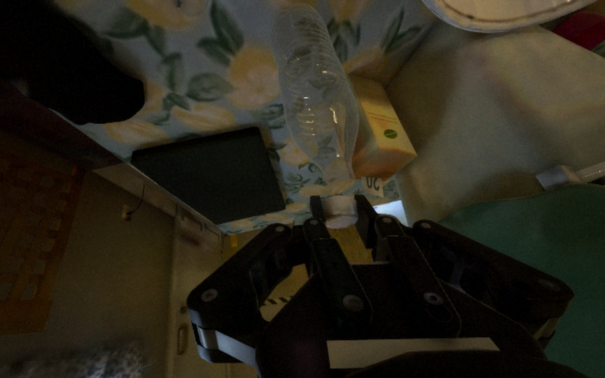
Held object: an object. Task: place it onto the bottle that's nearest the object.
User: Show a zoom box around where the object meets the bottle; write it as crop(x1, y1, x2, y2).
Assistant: crop(290, 140, 390, 240)
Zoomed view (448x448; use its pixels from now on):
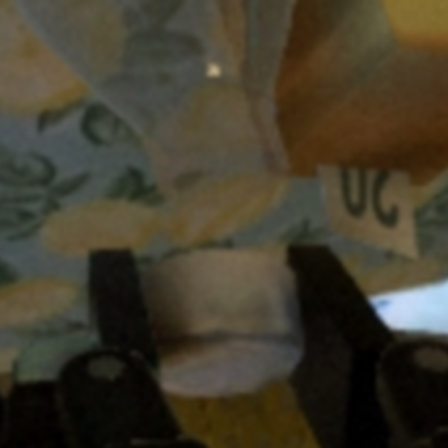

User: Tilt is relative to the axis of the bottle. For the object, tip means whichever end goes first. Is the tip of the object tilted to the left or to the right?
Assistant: The tip is tilted to the right.

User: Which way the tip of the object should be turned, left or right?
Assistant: It should be turned to the left.

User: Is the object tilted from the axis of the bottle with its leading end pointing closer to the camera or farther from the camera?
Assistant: farther

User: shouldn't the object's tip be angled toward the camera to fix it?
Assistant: yes
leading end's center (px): [208, 286]
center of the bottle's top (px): [224, 179]
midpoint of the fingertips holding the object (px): [206, 300]
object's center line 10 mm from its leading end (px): [214, 343]
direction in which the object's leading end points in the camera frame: [-0.03, -0.87, 0.50]
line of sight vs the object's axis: 64 degrees
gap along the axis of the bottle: 18.3 mm
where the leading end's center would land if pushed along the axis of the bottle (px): [182, 189]
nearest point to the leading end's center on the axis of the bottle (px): [253, 276]
